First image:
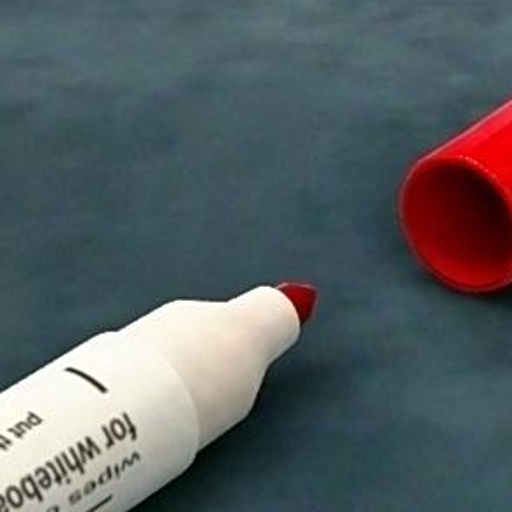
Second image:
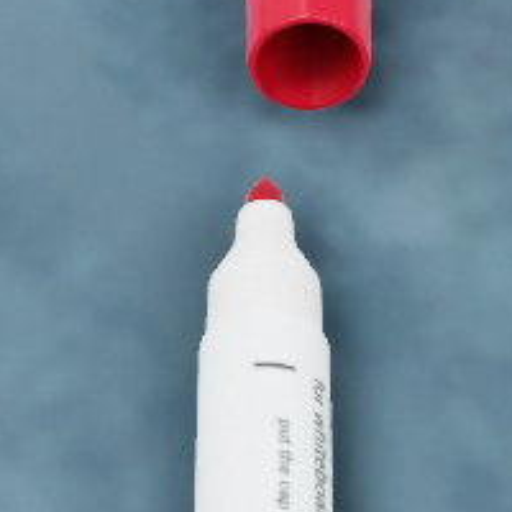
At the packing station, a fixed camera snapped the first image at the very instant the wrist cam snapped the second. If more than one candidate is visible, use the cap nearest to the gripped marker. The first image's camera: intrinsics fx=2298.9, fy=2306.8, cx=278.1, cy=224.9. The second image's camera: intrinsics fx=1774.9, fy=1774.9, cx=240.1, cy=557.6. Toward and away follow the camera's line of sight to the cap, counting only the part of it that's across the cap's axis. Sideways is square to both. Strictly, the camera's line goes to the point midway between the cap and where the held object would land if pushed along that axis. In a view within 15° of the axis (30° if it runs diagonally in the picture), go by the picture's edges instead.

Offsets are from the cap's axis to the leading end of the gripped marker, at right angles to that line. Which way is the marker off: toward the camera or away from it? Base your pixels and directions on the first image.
Away from the camera, 5.0 mm.
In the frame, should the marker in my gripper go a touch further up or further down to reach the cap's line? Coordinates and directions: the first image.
down
